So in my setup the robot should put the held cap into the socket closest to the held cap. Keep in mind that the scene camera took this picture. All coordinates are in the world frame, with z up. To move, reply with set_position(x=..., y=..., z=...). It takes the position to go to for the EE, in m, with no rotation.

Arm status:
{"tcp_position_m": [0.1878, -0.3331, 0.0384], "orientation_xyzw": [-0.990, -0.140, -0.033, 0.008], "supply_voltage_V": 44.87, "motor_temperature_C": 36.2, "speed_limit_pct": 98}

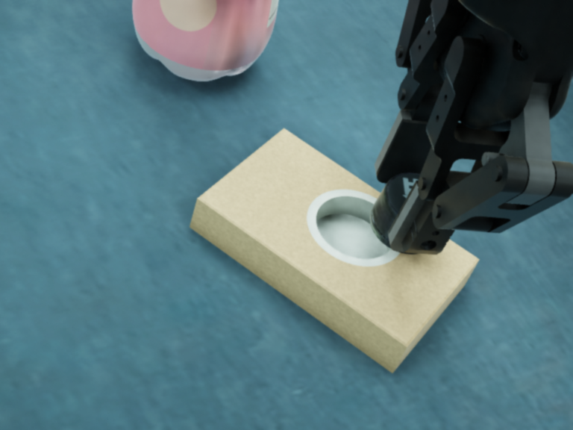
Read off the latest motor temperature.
36.2 C
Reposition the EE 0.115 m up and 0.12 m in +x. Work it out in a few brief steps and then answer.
Now at [0.1878, -0.3331, 0.0384]
Move by [0.1200, 0.0000, 0.1150]
x: 0.1878 + 0.1200 = 0.3078
y: -0.3331 + 0.0000 = -0.3331
z: 0.0384 + 0.1150 = 0.1534
So: set_position(x=0.3078, y=-0.3331, z=0.1534)
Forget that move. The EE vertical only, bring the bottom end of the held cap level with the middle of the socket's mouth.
set_position(x=0.1878, y=-0.3331, z=0.0355)
